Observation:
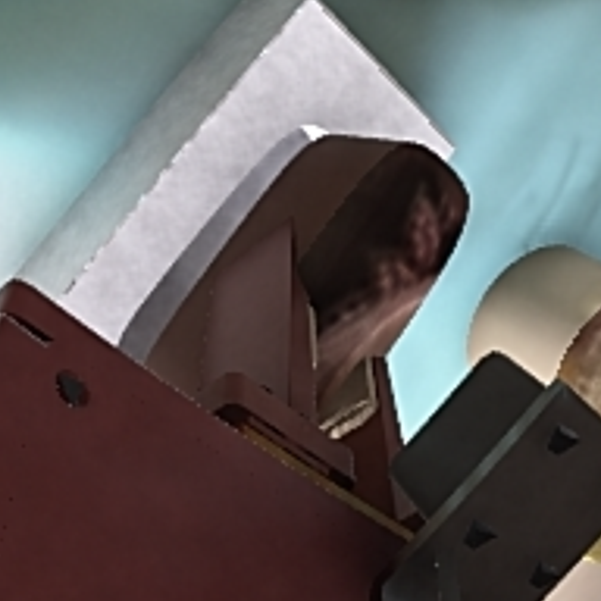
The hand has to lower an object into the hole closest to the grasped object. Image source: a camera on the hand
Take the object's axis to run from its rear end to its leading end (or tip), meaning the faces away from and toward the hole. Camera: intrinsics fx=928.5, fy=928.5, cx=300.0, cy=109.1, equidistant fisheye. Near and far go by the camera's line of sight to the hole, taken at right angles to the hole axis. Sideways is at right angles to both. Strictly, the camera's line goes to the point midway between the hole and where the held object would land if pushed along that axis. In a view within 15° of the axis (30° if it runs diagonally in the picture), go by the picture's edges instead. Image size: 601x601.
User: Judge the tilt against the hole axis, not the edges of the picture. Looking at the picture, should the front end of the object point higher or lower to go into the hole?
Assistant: higher

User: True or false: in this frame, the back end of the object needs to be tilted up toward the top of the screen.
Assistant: False

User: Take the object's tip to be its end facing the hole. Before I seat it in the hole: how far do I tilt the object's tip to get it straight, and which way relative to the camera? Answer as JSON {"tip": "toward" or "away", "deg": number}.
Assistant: {"tip": "toward", "deg": 8}

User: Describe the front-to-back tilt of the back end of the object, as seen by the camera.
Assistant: Leaning toward the camera

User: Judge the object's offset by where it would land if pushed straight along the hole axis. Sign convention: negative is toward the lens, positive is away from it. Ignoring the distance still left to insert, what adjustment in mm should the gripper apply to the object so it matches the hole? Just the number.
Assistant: 2

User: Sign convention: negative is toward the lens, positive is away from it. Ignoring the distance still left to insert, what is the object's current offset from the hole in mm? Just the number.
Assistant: -2

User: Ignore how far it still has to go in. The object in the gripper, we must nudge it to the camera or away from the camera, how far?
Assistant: Away from the camera, 2 mm.
